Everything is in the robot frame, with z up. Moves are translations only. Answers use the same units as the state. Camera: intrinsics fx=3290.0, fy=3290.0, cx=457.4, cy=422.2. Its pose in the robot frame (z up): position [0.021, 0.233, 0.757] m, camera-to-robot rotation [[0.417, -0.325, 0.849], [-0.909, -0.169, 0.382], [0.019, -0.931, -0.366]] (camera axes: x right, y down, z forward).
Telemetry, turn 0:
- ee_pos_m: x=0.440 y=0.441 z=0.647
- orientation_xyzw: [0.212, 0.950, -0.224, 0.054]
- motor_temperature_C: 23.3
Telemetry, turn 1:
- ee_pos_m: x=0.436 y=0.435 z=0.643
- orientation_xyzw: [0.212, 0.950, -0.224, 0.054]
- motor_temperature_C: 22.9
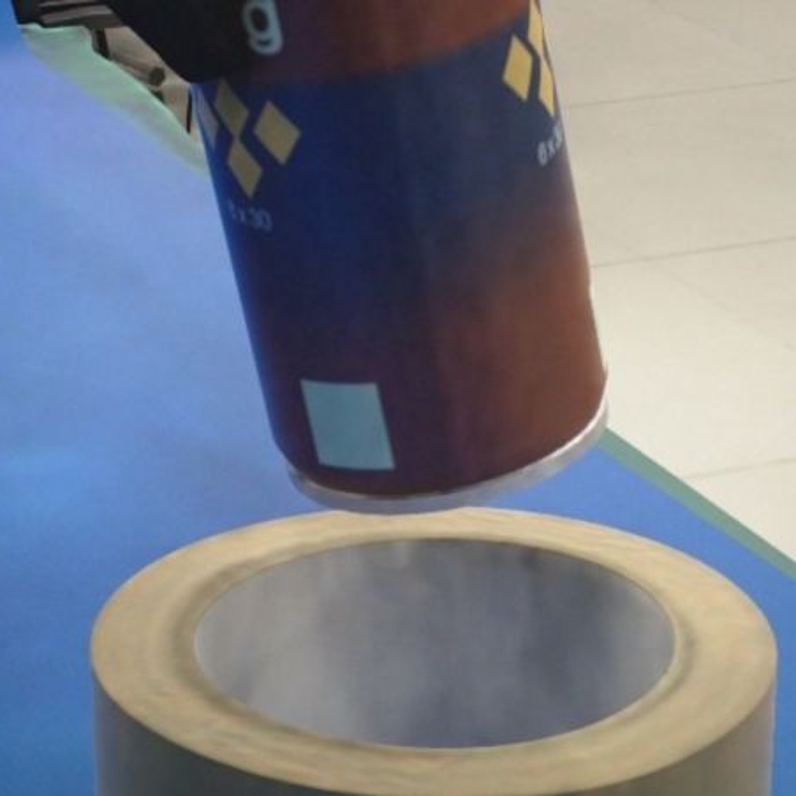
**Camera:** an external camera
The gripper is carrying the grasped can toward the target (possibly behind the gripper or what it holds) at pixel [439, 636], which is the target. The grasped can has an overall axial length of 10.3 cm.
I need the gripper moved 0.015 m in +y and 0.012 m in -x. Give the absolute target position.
x=0.424 y=0.450 z=0.643
